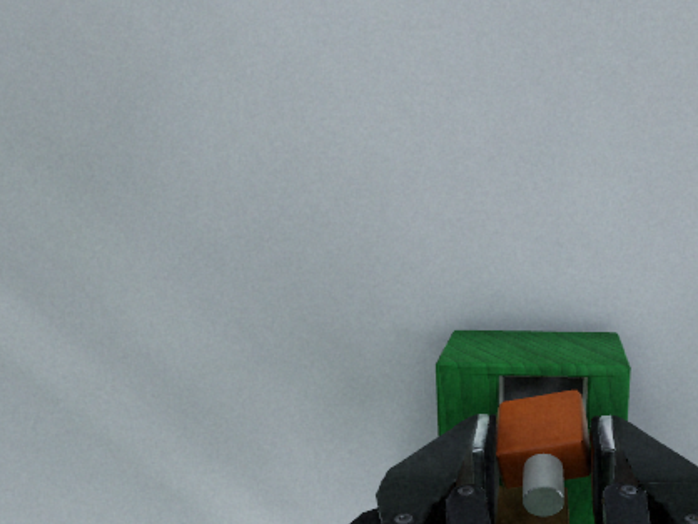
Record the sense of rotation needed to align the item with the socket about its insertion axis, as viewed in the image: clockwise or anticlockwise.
clockwise

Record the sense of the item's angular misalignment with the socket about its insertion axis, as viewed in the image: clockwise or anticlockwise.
anticlockwise

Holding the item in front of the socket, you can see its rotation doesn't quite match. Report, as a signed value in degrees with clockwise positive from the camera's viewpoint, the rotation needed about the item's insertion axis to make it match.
+12 degrees

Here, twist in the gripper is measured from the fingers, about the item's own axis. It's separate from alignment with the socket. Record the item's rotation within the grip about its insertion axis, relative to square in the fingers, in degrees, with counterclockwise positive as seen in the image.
+12°

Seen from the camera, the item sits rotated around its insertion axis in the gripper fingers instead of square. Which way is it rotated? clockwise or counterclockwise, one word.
counterclockwise

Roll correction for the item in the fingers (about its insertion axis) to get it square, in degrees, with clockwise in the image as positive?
12°

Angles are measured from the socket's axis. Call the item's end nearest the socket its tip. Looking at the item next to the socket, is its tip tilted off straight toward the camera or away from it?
Its tip is tilted off toward the camera.

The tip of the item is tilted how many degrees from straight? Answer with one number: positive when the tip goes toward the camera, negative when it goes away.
+13°
